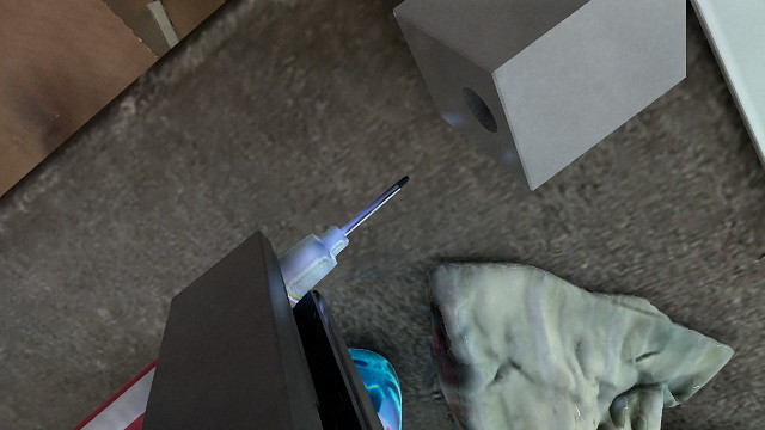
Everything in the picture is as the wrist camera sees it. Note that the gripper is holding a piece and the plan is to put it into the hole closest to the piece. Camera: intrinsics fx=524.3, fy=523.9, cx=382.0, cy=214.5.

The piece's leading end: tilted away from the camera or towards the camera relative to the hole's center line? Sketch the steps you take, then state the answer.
If it were straight, the piece would be seen about 84° from end-on
It's seen about 80° from end-on
Its rear end leans 84 - 80 = 4° towards the camera, so its leading end points away from the camera
Answer: Away
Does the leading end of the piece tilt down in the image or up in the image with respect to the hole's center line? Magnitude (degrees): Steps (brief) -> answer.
Leading end at (408, 176)
50 mm back along its center line: (230, 328)
If it were straight, that would be at (223, 313)
The difference has a component of 15.8 px down in the image
At about 4.67 px/mm, that's 15.8 / 4.67 = 3.4 mm
Its rear end leans asin(3.4 / 50) = 4° that way, so its leading end points up in the image
Answer: Up, 4°
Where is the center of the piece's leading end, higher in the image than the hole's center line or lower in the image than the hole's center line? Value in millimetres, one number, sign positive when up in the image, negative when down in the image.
-2.6
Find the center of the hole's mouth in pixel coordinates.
(479, 110)
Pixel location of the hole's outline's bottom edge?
(495, 132)
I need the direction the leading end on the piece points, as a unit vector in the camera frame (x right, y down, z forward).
[0.76, -0.65, 0.09]
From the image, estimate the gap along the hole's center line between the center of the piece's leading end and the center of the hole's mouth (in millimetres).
21.9 mm
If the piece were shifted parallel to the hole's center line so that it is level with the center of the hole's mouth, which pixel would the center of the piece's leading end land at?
(488, 118)
